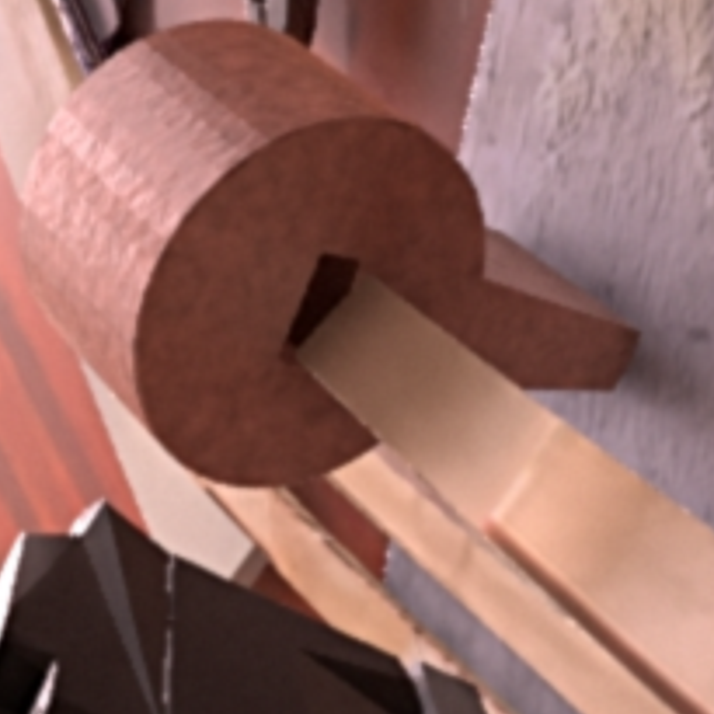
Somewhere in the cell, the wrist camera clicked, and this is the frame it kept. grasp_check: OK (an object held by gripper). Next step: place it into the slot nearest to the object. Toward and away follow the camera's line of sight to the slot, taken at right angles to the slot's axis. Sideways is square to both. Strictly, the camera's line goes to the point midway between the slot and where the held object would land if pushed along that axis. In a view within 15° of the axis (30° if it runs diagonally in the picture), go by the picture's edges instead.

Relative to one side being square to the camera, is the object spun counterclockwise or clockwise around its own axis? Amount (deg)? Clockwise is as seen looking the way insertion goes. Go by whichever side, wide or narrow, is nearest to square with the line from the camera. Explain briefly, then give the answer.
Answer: Across its leading end, its midline runs from [302, 364] to [379, 284]
Square to the camera, that would run from [305, 367] to [376, 282]
So it's rolled about 4° clockwise
Final answer: 4° clockwise
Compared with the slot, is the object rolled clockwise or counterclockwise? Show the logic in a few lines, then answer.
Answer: Across its leading end, its midline runs from [302, 364] to [379, 284]
Matched to the slot, that would run from [322, 375] to [359, 273]
So it's rolled about 28° clockwise
Final answer: clockwise
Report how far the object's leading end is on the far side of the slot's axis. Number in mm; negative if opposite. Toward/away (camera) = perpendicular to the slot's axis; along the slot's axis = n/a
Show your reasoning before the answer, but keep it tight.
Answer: Leading end at [340, 324], slot at [320, 311]
Gap along the axis ≈ 0.6 mm
Pushed straight in, it lands at [338, 322]
Its miss has a component of 21.3 px farther from the camera
Scale that way ≈ 4.91 px/mm
Offset = 21.3 / 4.91 = 4.3 mm
Final answer: +4.3
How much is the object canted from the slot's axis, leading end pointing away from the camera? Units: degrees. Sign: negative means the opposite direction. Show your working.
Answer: If it were straight, the object would be seen about 44° from end-on
It's seen about 33° from end-on
Its back end leans 44 - 33 = 11° closer to the camera, so its leading end points farther from the camera
Final answer: +11
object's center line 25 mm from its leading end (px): [416, 389]
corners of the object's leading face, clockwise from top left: [366, 271], [391, 297], [315, 377], [289, 352]
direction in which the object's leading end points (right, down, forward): [-0.60, -0.36, 0.72]
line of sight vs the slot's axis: 43°
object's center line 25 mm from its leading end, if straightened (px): [435, 406]
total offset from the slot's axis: 4.4 mm
